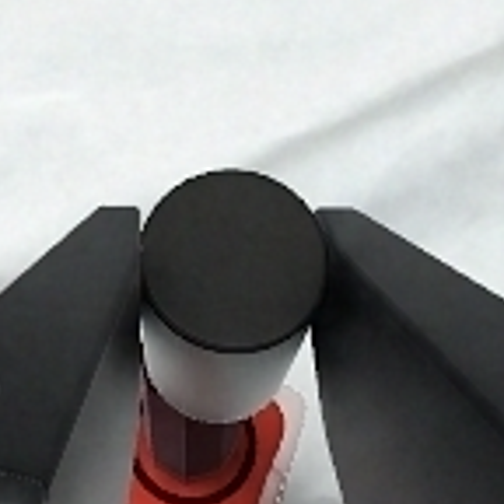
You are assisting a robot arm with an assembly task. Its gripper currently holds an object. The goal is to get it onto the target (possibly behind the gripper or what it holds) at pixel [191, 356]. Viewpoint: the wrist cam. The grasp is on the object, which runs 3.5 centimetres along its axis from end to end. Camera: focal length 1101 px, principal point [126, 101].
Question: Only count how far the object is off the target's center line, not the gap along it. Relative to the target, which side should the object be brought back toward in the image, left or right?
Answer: Left
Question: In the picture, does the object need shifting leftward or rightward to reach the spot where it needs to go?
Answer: It needs shifting leftward.
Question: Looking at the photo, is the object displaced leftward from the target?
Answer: No
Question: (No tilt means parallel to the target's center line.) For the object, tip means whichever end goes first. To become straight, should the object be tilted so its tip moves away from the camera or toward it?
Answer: It should be tilted so its tip moves toward the camera.
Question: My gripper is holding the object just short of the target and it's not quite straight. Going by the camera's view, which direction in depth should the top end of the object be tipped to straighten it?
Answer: Away from the camera
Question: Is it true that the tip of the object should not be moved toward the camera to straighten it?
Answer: No
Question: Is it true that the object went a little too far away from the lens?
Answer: Yes
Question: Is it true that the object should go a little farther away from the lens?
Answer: No
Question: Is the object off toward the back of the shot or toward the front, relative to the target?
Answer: Toward the back
